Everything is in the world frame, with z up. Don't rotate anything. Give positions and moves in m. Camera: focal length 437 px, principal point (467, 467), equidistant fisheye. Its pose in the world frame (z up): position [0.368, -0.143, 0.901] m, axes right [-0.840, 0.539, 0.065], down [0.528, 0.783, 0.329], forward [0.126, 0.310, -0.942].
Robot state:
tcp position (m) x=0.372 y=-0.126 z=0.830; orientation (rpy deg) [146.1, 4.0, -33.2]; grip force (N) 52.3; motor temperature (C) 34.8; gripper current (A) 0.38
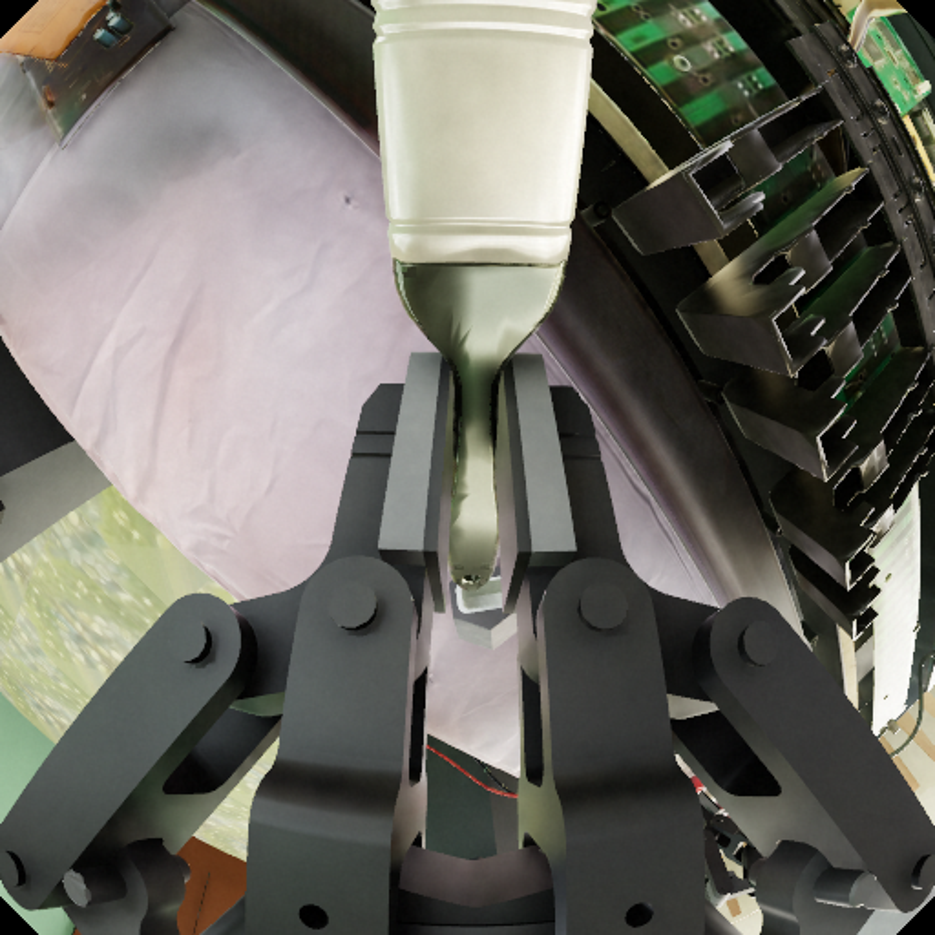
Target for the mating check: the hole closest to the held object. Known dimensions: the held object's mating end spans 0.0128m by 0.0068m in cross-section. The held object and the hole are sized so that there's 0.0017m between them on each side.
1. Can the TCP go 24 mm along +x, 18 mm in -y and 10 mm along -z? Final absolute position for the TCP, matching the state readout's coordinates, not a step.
x=0.396 y=-0.144 z=0.820
